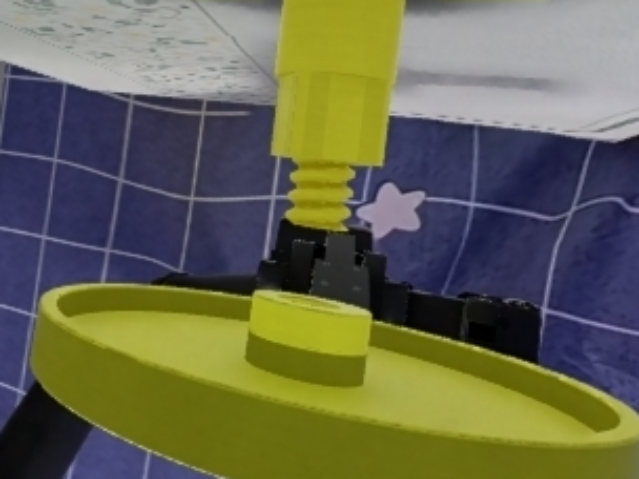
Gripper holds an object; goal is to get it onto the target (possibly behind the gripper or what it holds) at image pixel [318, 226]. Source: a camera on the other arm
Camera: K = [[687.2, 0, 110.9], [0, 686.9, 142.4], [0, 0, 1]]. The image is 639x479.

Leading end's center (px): (311, 301)
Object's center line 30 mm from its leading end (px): (300, 386)
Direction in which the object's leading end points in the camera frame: [0.15, -0.99, 0.07]
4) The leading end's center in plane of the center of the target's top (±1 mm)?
No
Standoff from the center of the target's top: 27.4 mm
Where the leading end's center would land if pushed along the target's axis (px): (320, 226)
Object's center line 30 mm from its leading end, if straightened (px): (301, 385)
